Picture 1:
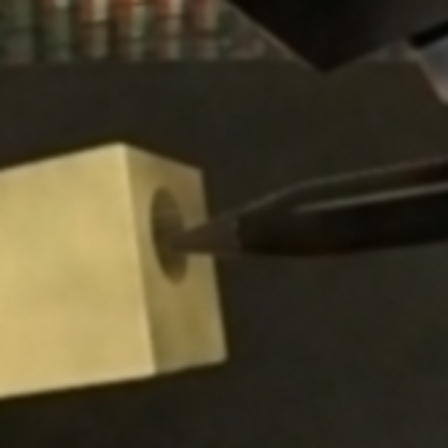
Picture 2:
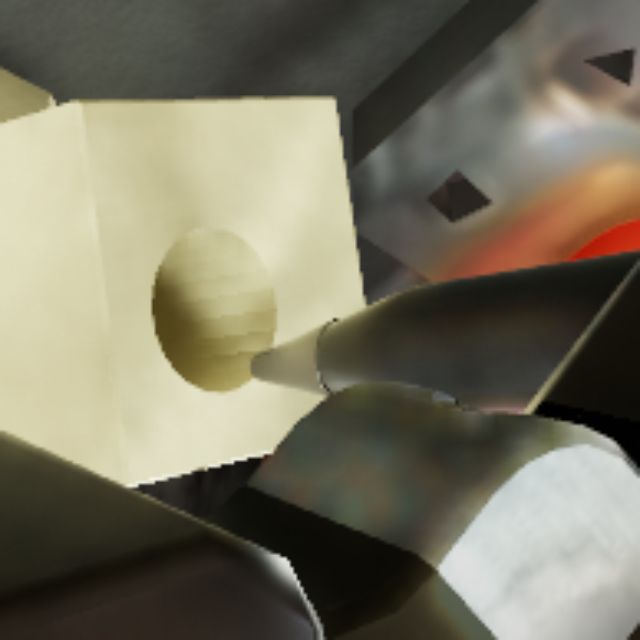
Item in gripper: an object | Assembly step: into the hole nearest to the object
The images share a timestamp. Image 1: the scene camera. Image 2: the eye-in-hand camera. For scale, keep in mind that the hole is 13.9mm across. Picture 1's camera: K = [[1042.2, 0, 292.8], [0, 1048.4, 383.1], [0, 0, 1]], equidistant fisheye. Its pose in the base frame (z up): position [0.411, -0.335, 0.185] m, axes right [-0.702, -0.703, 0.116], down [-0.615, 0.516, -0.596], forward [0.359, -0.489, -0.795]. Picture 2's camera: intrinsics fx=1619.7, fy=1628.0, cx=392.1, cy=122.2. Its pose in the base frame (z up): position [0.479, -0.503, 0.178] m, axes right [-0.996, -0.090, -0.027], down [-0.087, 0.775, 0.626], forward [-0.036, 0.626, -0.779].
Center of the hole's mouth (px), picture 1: (169, 235)
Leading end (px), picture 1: (172, 244)
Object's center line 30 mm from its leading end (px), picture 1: (393, 208)
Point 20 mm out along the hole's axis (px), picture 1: (308, 211)
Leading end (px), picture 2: (259, 367)
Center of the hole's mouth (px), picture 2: (216, 309)
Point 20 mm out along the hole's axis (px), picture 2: (389, 282)
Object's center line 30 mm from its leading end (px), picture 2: (543, 338)
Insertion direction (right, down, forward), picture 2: [-0.73, 0.18, 0.66]
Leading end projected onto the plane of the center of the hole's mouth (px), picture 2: (241, 369)
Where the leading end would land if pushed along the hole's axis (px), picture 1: (157, 247)
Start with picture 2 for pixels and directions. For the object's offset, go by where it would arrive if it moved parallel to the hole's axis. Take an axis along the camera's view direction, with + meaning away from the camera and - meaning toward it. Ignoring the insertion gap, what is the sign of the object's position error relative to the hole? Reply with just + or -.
+
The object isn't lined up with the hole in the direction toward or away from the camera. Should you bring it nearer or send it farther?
Nearer
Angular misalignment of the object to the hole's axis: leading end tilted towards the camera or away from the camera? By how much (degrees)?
Towards, 0.2°
